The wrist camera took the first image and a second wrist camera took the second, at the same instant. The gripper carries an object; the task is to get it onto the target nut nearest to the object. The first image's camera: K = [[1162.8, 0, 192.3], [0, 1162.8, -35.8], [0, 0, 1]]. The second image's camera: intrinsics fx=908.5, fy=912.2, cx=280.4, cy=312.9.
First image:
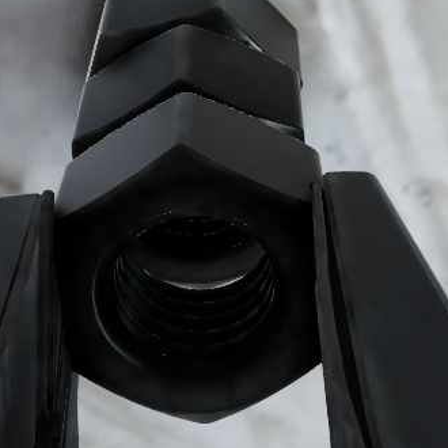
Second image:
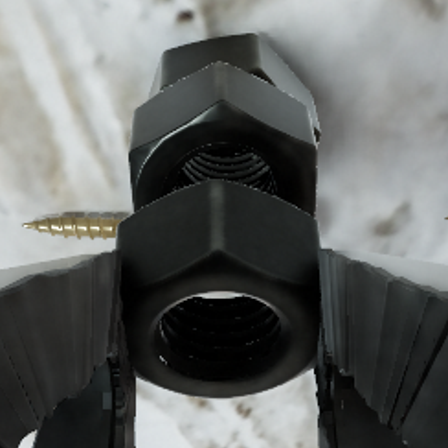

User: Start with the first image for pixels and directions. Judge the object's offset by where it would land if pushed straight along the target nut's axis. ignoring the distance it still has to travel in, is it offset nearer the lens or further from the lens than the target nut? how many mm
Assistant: nearer the lens, 2.8 mm
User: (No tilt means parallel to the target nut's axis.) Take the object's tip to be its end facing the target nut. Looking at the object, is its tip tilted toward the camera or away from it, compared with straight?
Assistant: away
